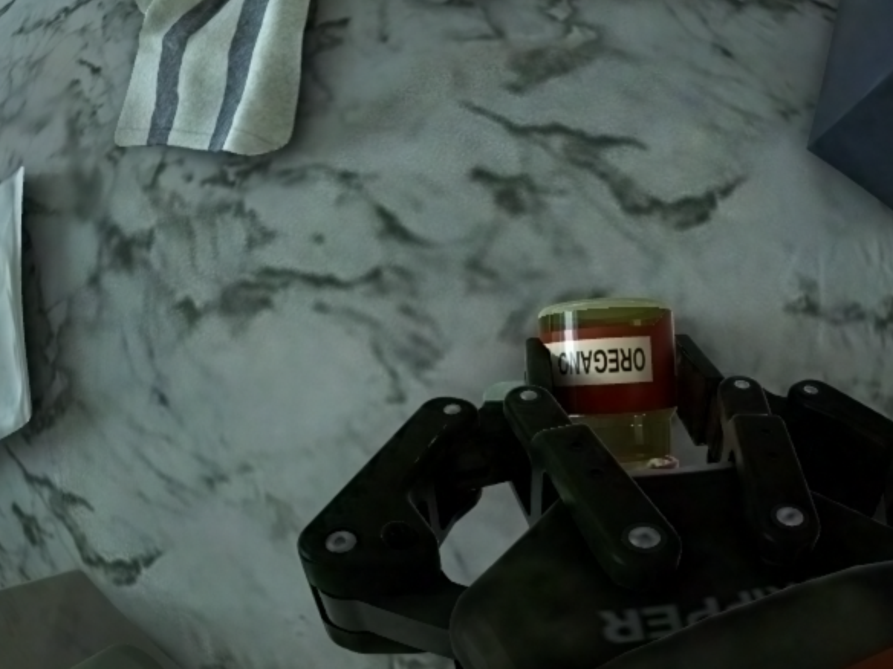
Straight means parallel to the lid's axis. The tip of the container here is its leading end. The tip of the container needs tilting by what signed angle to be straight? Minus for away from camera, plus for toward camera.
+2°
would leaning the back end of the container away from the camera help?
yes
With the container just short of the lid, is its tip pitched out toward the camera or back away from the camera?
Back away from the camera
